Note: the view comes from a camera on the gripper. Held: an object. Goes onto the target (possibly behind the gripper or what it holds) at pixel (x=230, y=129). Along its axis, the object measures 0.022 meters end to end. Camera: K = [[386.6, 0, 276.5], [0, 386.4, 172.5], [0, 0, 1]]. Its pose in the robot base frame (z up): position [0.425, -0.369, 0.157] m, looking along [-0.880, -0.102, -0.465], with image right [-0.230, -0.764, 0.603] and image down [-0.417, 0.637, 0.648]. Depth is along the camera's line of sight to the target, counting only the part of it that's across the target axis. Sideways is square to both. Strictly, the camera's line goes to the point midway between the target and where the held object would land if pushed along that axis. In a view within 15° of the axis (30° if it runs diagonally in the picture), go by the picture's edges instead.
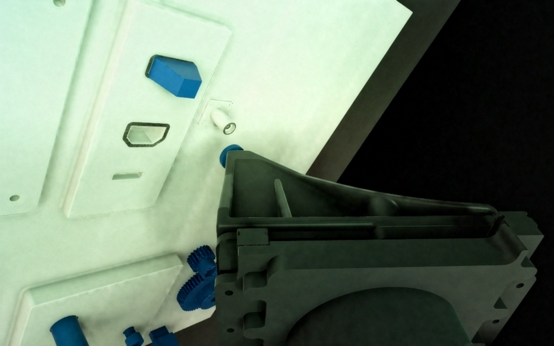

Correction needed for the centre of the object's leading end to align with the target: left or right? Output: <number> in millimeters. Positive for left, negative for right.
-10

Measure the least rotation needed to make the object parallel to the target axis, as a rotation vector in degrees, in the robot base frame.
[-2, -14, 0]

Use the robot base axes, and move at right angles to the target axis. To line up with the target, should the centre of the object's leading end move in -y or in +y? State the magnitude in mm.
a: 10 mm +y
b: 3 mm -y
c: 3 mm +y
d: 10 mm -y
d

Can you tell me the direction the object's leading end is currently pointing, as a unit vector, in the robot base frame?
[-0.23, 0.04, -0.97]

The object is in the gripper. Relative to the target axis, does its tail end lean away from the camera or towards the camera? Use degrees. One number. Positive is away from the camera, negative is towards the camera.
-13

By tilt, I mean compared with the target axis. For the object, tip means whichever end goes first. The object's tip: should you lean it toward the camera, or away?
toward
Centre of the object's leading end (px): (230, 155)
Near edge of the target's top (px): (227, 125)
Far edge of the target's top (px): (233, 132)
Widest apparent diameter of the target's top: 15 px
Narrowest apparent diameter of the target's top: 9 px
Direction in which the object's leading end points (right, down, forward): [-0.56, -0.51, 0.65]
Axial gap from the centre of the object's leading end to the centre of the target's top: 14 mm
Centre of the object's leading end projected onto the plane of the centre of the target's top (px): (217, 140)
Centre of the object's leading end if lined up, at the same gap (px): (244, 144)
